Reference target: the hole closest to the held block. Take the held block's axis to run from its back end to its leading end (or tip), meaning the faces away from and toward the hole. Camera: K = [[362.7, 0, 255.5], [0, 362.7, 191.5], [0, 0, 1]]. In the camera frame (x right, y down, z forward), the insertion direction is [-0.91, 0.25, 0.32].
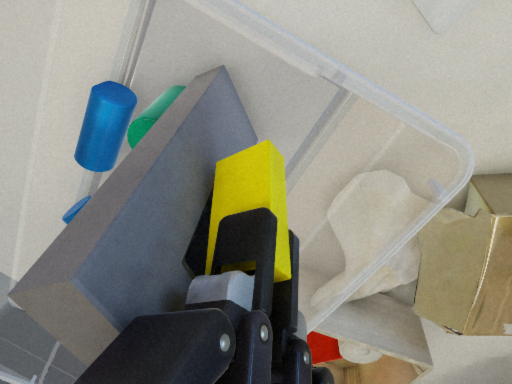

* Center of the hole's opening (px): (214, 223)
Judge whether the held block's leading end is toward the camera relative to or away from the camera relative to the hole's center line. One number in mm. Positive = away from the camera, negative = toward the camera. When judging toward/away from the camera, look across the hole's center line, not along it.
-7.0
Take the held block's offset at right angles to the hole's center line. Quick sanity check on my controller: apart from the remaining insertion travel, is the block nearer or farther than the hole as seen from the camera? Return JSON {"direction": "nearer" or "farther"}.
{"direction": "nearer"}
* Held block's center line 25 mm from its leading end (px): (271, 205)
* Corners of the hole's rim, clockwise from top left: (220, 170), (236, 199), (207, 293), (184, 260)
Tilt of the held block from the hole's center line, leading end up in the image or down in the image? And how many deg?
Down, 4°
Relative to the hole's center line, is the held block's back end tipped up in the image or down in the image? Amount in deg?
Up, 4°
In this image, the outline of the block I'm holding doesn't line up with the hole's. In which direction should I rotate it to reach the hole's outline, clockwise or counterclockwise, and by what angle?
Clockwise, 19°.
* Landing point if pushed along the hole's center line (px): (207, 225)
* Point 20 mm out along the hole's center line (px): (255, 213)
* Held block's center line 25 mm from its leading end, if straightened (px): (274, 208)
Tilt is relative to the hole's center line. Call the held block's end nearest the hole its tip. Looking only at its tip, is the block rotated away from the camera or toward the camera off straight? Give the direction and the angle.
Away from the camera, 6°
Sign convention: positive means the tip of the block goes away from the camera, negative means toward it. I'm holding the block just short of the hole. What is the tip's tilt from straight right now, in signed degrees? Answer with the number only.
6
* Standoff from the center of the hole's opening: 6.1 mm
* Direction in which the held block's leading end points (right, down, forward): [-0.85, 0.32, 0.42]
